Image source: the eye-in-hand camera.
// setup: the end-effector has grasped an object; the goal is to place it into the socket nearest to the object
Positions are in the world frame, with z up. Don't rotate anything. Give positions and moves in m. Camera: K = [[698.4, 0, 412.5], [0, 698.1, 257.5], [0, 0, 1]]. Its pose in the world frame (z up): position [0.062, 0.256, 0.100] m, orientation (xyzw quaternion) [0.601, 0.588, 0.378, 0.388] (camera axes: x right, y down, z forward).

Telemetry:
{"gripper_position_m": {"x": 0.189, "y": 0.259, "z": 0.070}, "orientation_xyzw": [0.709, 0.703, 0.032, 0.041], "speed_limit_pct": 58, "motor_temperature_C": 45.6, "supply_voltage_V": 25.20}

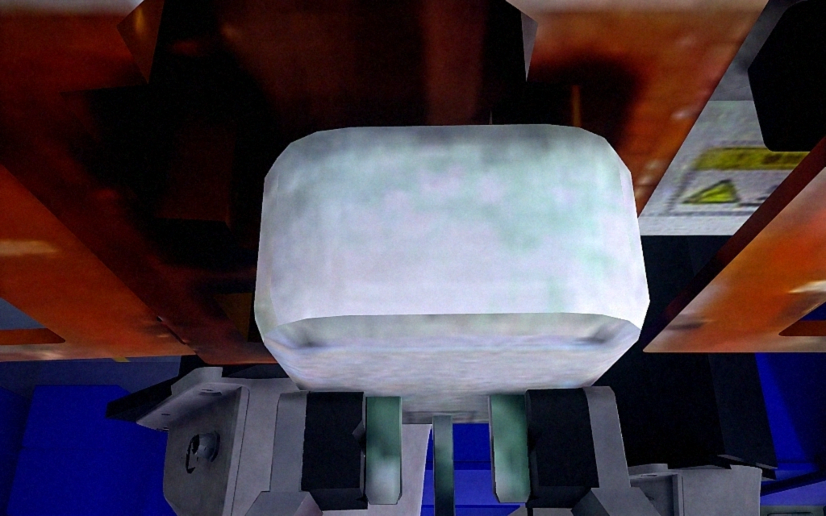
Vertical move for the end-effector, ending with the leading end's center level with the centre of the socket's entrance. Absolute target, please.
{"x": 0.189, "y": 0.259, "z": 0.058}
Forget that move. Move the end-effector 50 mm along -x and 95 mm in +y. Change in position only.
{"x": -0.050, "y": 0.095, "z": 0.000}
